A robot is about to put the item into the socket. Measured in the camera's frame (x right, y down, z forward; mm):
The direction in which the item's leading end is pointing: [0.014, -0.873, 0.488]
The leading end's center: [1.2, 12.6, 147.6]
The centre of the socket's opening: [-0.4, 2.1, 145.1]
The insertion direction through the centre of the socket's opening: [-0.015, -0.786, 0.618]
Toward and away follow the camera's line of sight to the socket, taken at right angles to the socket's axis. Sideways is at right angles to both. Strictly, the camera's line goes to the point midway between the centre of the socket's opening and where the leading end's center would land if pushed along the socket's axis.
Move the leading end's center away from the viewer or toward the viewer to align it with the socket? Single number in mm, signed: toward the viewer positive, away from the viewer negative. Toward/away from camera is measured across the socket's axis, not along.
8.4

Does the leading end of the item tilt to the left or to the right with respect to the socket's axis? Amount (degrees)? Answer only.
right, 2°

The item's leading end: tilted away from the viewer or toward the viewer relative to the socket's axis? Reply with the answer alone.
toward

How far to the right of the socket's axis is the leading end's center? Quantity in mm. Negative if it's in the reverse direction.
1.4
